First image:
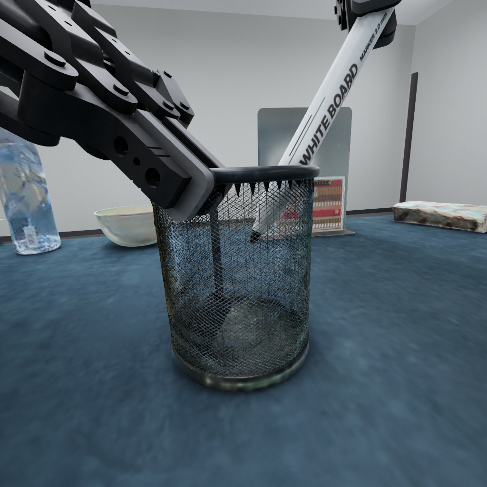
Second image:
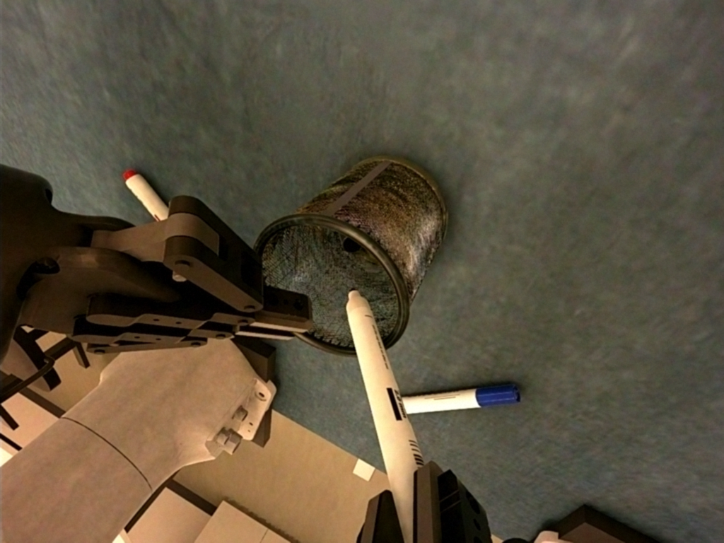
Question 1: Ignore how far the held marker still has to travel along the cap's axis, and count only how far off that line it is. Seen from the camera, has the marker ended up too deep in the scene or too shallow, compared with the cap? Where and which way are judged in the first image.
Too shallow
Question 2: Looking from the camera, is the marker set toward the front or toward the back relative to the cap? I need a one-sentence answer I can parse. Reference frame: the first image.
It is set toward the front.
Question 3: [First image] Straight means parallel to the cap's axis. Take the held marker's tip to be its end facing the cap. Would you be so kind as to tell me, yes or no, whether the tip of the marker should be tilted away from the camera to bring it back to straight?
Yes
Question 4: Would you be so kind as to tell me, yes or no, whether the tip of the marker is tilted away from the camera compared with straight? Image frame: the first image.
No
